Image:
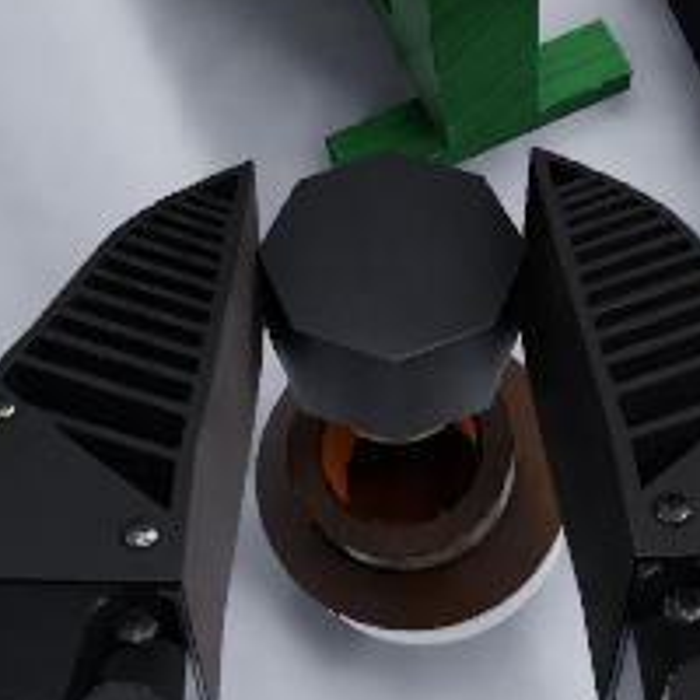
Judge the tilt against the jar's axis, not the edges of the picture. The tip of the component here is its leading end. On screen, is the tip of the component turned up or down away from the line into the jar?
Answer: down

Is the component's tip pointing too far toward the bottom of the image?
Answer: Yes

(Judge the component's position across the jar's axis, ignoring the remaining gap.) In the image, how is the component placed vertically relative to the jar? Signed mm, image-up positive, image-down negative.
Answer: +4.0 mm

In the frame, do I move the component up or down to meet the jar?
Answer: down

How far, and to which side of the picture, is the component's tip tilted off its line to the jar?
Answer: 4° to the left

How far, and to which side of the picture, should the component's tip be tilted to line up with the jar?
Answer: 4° to the right

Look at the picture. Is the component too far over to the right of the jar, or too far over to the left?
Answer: right

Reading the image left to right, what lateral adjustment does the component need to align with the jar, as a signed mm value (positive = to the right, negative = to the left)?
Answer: -1.6 mm

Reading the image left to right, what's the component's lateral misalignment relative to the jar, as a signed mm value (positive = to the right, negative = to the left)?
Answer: +1.6 mm
